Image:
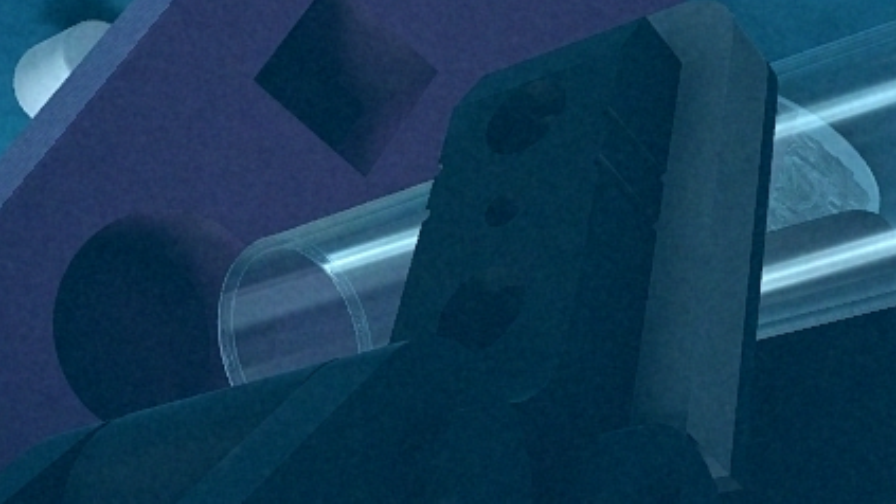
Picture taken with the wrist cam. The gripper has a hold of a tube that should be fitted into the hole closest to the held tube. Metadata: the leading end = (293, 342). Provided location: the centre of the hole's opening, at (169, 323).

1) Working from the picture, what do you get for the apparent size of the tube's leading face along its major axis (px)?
219 px

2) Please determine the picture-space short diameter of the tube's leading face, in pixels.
144 px

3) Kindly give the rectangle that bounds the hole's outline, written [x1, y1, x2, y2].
[53, 208, 276, 441]

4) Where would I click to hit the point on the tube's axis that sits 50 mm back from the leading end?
(776, 199)

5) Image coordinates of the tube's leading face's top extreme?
(264, 237)

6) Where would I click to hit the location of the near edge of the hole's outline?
(56, 354)

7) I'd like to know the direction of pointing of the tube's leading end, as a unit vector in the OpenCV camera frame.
[-0.81, 0.29, 0.50]

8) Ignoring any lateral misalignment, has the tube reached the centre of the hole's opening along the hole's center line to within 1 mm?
no

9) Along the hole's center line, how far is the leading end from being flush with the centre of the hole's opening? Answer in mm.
29 mm

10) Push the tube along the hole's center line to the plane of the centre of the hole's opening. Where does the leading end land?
(179, 371)

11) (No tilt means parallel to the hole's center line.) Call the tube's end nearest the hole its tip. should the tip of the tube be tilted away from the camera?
yes

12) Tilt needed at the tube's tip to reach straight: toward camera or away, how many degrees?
Away, 24°

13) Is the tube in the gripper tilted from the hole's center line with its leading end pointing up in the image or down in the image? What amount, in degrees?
down, 1°

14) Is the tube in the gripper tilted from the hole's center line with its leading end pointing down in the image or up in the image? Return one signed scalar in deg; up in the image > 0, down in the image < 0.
-1
